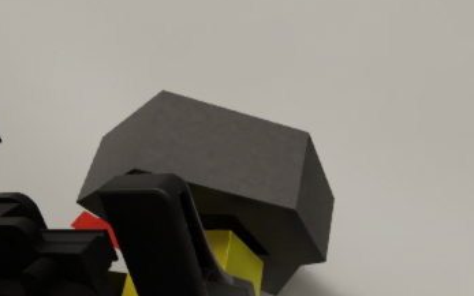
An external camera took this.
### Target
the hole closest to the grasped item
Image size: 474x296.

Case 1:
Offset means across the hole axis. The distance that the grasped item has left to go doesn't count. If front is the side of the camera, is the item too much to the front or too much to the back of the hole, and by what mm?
Too much to the back, 8.4 mm.

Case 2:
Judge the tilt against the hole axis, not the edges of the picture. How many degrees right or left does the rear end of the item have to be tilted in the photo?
4° left.
